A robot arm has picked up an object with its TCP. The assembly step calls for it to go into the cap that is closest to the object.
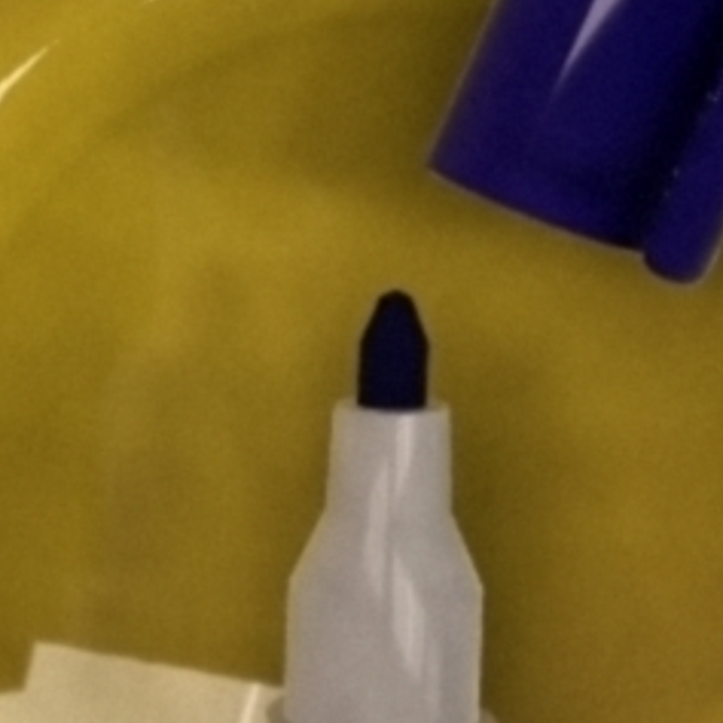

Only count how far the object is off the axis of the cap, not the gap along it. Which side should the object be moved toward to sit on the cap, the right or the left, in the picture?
right

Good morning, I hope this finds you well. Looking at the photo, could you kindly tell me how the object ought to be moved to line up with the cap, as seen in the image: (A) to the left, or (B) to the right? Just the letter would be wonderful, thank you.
B

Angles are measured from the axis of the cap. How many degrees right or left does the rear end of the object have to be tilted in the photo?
21° left.

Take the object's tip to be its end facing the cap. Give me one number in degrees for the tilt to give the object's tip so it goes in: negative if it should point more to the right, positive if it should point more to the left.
-21°

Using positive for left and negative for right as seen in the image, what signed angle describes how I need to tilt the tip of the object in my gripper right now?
-21°
